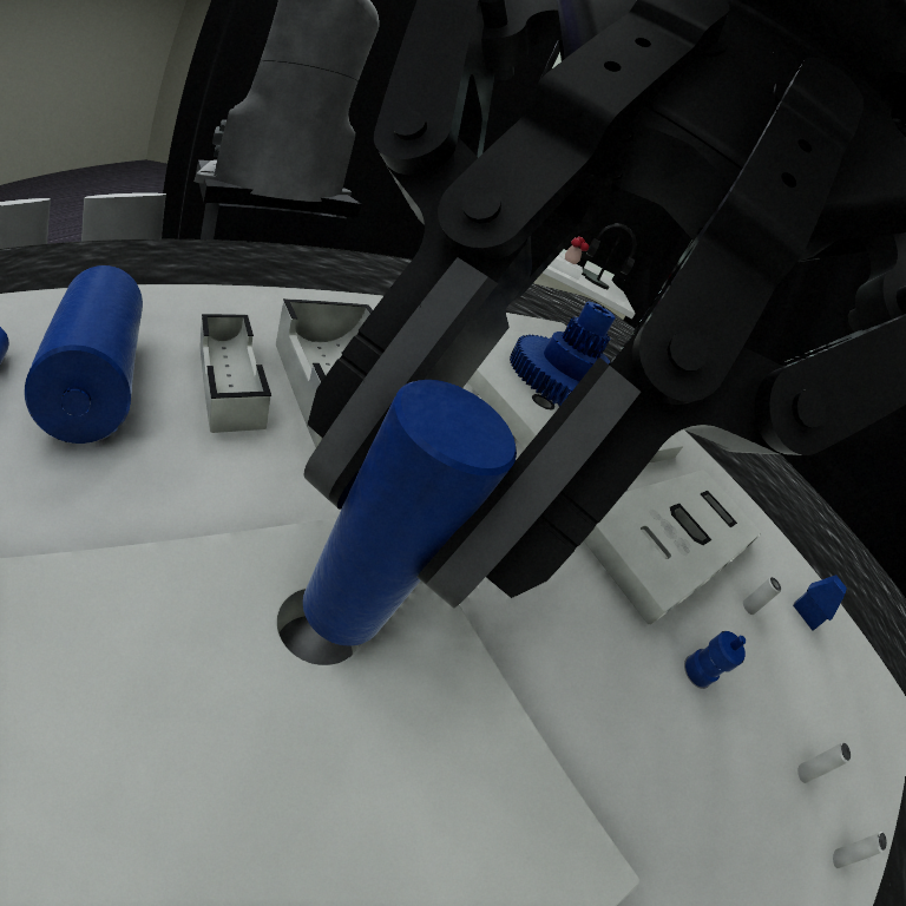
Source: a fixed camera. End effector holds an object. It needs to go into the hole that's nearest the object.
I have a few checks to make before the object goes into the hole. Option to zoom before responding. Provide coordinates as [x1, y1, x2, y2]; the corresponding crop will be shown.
[90, 360, 470, 740]
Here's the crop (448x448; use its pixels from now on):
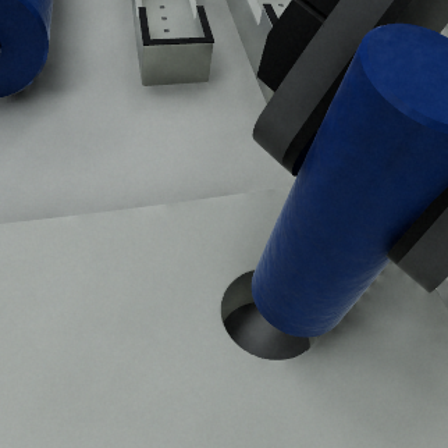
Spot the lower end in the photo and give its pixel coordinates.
(298, 293)
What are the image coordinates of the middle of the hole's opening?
(272, 312)
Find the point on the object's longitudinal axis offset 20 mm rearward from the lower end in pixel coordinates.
(338, 229)
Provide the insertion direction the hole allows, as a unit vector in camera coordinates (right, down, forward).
[-0.35, 0.74, 0.58]
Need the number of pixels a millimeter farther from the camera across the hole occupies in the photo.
5.2
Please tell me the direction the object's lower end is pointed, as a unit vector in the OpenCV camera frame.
[-0.45, 0.68, 0.58]
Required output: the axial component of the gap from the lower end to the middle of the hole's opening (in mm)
3.8
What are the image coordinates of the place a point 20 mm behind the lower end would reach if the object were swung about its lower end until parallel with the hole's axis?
(323, 220)
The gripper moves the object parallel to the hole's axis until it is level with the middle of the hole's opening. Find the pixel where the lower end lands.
(295, 304)
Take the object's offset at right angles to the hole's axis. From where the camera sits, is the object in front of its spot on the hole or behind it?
behind
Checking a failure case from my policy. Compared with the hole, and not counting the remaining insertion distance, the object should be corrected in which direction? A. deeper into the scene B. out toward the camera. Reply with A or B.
B
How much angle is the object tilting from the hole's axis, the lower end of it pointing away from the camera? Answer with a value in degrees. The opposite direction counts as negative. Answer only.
1
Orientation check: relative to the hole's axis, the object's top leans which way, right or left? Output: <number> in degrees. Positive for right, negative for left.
6
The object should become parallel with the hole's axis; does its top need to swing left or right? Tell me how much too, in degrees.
6° left
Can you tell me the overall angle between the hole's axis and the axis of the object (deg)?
7
